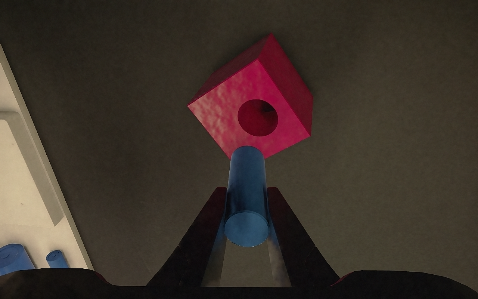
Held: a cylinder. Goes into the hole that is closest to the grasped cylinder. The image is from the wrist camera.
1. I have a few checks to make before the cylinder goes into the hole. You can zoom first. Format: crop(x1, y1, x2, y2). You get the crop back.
crop(130, 20, 350, 240)
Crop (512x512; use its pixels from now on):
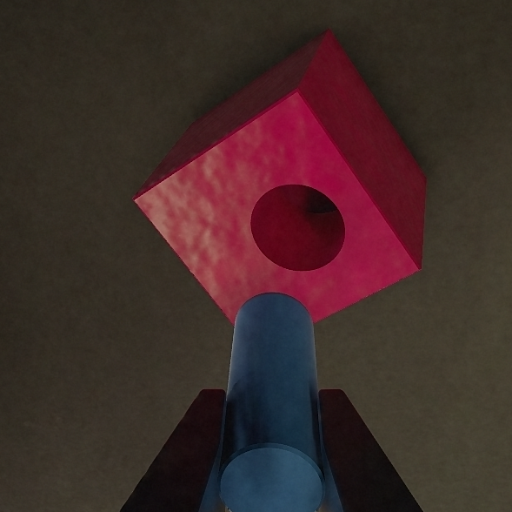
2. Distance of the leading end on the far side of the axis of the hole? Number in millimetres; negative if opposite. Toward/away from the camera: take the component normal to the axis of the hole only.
13
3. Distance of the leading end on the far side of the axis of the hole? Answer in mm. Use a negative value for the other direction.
13
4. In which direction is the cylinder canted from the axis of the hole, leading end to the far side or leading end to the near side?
Far side
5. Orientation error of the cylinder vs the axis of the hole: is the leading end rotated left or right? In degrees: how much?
Left, 8°
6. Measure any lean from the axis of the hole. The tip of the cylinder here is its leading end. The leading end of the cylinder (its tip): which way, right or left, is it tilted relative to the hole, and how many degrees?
Left, 8°
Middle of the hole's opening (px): [297, 228]
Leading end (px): [273, 326]
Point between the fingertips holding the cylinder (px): [264, 410]
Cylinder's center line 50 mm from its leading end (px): [269, 485]
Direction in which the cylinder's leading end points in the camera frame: [0.03, -0.45, 0.89]
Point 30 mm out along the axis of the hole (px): [272, 299]
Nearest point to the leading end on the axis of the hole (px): [281, 273]
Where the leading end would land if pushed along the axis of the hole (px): [289, 279]
